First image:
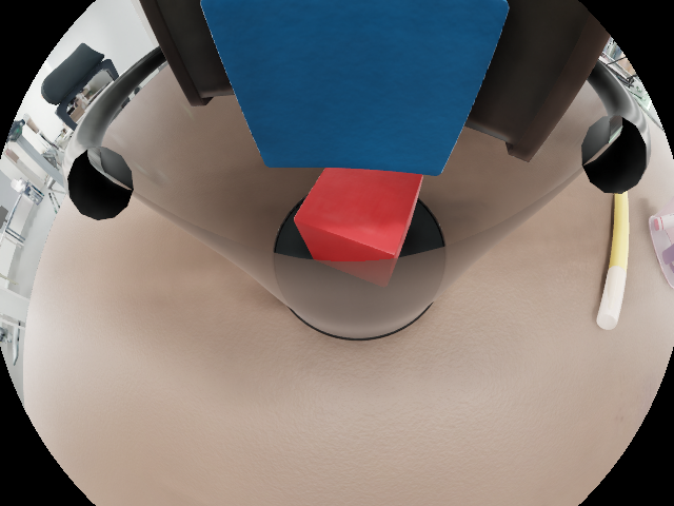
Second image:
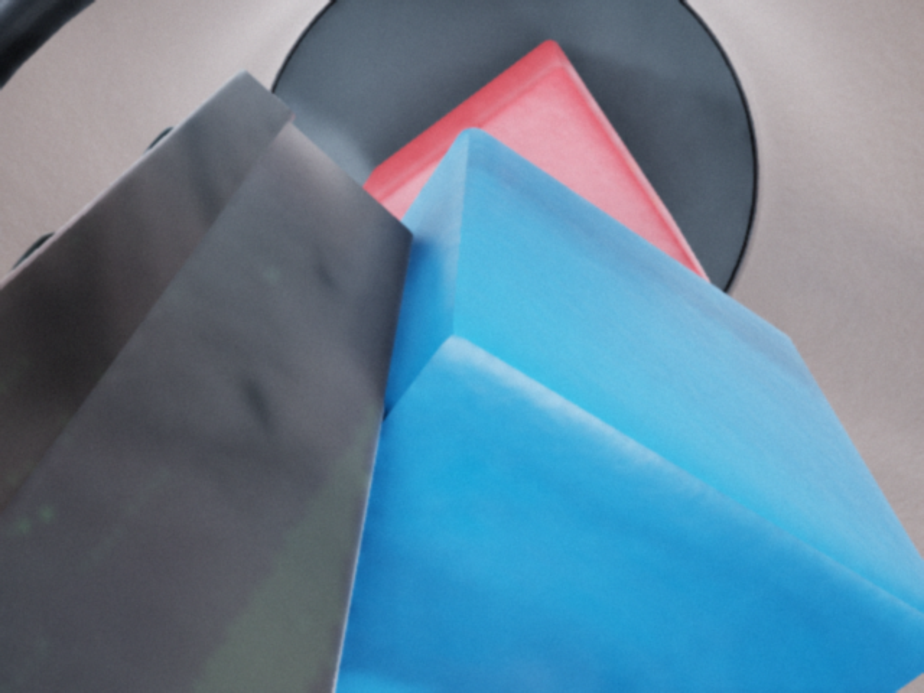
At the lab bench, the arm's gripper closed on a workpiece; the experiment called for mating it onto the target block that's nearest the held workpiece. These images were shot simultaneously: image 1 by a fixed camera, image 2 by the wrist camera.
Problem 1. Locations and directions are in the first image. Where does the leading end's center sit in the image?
(355, 116)
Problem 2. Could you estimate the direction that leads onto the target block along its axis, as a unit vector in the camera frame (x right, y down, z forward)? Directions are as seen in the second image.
[0.06, -0.40, 0.91]
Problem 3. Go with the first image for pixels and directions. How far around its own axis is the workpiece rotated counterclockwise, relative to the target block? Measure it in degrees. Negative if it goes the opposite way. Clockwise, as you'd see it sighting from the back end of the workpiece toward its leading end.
+20
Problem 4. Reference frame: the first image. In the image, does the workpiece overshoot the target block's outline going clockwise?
No.
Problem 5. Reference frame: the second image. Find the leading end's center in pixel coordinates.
(520, 377)
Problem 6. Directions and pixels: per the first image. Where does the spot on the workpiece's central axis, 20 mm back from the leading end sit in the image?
(356, 37)
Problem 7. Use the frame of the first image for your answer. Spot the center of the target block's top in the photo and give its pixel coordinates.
(361, 193)
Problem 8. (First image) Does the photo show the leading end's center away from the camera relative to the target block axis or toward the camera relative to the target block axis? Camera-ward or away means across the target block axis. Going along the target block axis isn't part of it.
Toward
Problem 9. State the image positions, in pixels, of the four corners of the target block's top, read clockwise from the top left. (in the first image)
(336, 148), (424, 172), (395, 256), (290, 219)
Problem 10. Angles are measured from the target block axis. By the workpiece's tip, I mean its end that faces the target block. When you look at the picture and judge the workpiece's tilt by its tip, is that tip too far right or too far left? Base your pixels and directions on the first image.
The tip is too far left.
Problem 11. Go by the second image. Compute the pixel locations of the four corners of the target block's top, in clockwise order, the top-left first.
(326, 235), (563, 60), (721, 298), (491, 439)
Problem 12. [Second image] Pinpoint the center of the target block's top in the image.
(524, 267)
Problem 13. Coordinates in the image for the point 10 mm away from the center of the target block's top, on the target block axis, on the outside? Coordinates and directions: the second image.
(525, 295)
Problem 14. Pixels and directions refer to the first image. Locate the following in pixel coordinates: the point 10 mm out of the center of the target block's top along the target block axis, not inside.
(360, 172)
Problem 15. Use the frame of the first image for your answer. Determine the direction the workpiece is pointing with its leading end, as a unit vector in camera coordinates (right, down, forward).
[0.04, 0.34, 0.94]
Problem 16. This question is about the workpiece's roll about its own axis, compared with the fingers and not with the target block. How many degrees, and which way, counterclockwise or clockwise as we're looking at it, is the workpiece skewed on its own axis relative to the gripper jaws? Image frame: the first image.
11 degrees counterclockwise
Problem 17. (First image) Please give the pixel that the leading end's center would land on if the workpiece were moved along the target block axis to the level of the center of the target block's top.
(360, 194)
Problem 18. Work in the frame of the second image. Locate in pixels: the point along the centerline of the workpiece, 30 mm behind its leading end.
(532, 628)
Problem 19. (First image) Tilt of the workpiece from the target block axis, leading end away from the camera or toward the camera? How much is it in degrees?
Away, 4 deg
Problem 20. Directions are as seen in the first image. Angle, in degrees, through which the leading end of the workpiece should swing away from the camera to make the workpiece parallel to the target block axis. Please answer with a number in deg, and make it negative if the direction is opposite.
-4
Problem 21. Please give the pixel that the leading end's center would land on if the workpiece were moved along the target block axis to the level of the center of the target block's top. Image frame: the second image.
(518, 269)
